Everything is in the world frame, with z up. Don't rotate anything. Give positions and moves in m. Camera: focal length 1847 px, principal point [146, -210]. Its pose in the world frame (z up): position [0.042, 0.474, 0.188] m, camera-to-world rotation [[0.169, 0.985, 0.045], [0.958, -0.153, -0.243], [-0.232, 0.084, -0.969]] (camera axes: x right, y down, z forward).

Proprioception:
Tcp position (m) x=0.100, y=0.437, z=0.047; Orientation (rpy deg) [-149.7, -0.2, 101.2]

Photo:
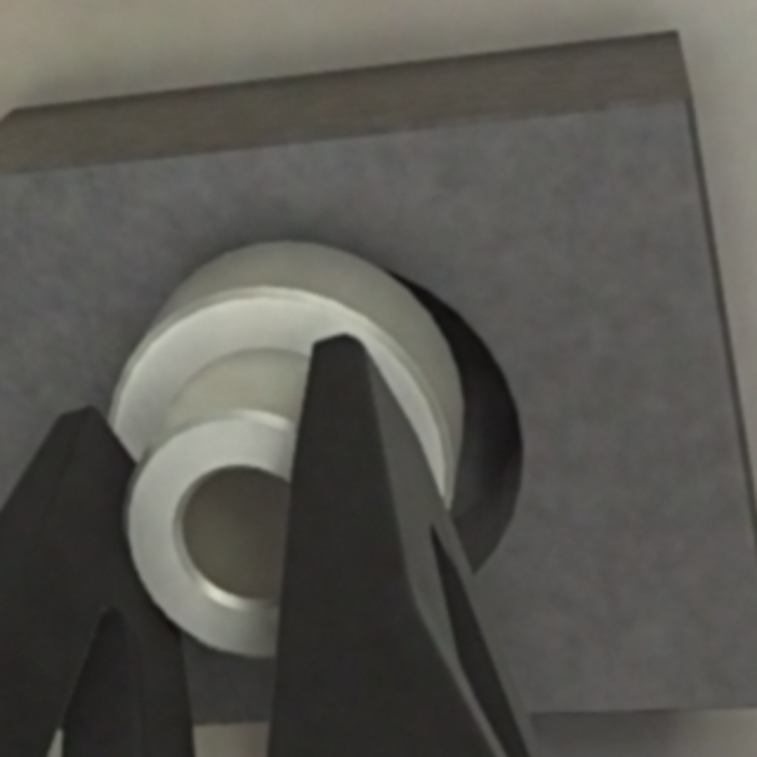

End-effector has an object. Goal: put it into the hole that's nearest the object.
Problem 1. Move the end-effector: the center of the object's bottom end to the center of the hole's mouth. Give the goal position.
x=0.105, y=0.439, z=0.045

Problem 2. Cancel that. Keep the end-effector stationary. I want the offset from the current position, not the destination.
x=0.000, y=0.000, z=0.000
